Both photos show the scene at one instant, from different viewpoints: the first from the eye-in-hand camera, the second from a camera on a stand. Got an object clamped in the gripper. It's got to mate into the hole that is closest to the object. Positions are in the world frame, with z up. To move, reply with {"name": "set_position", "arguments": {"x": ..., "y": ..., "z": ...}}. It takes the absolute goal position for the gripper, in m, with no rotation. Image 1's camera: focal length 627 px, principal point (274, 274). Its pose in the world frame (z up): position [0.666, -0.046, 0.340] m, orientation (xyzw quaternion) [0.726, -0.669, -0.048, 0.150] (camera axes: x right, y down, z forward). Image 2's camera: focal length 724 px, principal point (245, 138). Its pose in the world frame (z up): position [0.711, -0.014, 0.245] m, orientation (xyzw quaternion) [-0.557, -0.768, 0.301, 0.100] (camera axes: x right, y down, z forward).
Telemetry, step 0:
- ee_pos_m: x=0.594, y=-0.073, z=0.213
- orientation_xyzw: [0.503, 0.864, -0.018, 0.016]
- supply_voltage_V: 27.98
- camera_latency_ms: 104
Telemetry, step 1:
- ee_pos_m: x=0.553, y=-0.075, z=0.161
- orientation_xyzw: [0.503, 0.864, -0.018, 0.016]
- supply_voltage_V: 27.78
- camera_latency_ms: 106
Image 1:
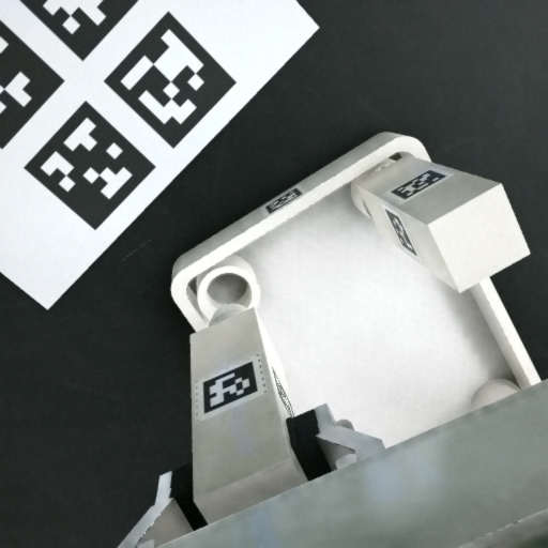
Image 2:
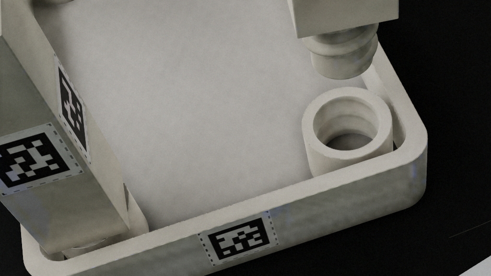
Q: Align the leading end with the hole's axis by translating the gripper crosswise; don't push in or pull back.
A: {"name": "set_position", "arguments": {"x": 0.556, "y": -0.075, "z": 0.161}}
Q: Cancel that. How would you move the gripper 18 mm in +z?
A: {"name": "set_position", "arguments": {"x": 0.553, "y": -0.075, "z": 0.179}}
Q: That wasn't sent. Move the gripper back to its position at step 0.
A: {"name": "set_position", "arguments": {"x": 0.594, "y": -0.073, "z": 0.213}}
